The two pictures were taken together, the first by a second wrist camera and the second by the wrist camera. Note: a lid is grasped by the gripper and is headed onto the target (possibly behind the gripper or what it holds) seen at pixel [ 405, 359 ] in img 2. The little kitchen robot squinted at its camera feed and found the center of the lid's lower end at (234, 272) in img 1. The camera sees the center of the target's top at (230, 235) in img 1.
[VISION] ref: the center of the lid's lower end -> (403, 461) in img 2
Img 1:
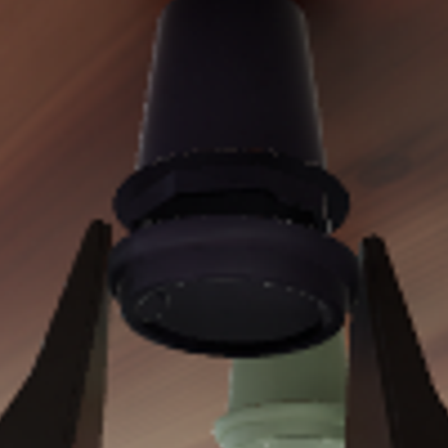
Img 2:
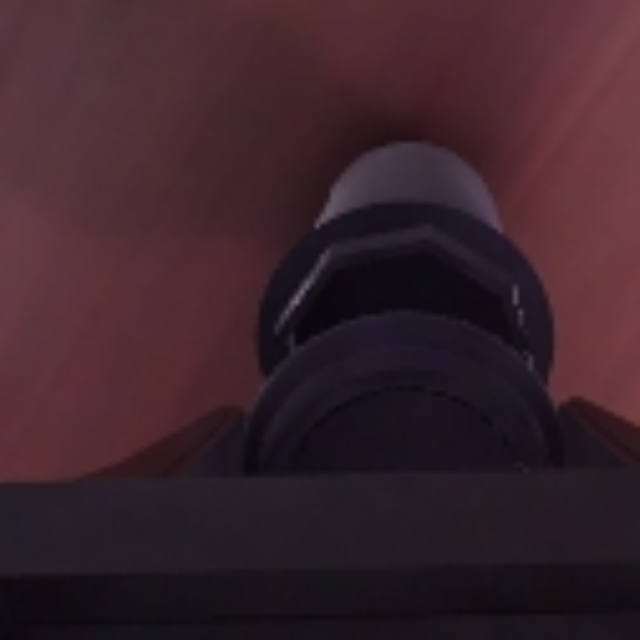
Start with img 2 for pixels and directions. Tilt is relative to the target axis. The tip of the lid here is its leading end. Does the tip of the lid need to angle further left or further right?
Further right

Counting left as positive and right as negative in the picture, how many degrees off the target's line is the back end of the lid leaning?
-2°

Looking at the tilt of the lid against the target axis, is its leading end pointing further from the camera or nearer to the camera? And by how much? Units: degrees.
0°

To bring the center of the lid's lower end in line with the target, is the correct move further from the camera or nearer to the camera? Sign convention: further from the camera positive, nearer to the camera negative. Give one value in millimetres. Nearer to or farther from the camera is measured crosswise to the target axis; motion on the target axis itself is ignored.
-7
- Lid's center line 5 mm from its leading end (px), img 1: (233, 305)
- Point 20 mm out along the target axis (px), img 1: (230, 362)
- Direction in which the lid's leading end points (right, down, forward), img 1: [0.01, -0.86, 0.52]
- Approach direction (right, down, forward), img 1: [-0.02, -0.85, 0.52]
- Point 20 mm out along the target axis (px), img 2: (401, 460)
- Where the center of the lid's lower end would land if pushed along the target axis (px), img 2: (405, 415)
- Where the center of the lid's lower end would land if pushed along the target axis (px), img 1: (234, 213)

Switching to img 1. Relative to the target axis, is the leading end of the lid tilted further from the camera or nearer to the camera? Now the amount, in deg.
0°
